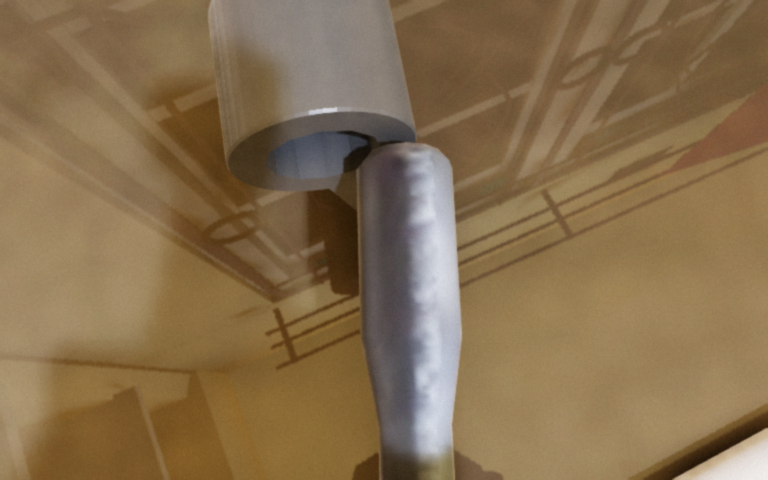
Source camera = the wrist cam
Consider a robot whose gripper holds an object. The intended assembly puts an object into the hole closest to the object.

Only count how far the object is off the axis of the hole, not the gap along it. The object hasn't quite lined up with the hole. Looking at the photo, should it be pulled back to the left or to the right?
It should be pulled back to the left.
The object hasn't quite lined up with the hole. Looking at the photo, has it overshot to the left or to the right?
It has overshot to the right.
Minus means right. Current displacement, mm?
-14 mm
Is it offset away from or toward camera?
Toward
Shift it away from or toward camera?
Away
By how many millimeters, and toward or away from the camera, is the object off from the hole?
3 mm toward the camera.
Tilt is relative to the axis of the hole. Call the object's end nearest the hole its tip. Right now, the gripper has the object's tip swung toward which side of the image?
Right
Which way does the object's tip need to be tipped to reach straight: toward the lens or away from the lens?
Away from the lens, by 2°.
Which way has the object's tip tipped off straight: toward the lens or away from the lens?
Toward the lens, by 2°.
